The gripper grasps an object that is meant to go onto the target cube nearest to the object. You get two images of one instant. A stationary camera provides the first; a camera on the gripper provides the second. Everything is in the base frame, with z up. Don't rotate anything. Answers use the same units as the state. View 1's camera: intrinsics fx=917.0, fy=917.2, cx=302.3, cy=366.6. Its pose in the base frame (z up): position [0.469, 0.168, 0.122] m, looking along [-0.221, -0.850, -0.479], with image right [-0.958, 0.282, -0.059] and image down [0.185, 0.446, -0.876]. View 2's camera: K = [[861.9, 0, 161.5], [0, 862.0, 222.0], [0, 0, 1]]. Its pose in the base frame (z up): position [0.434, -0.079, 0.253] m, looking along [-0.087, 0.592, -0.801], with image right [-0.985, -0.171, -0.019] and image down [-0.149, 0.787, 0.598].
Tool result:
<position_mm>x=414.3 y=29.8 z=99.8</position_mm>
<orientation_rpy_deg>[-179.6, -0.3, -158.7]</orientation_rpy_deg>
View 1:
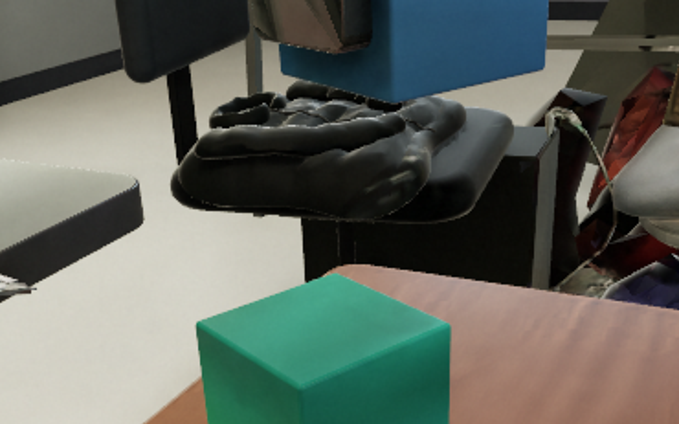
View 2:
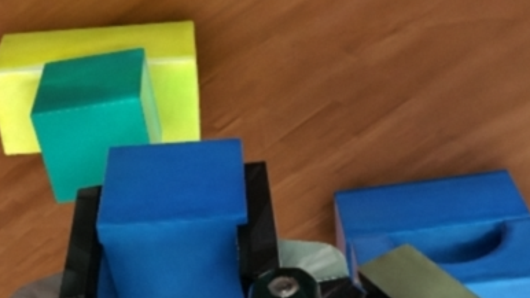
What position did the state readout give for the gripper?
x=414.3 y=29.8 z=99.8
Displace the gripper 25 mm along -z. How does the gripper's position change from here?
x=0.0 y=0.0 z=-25.0
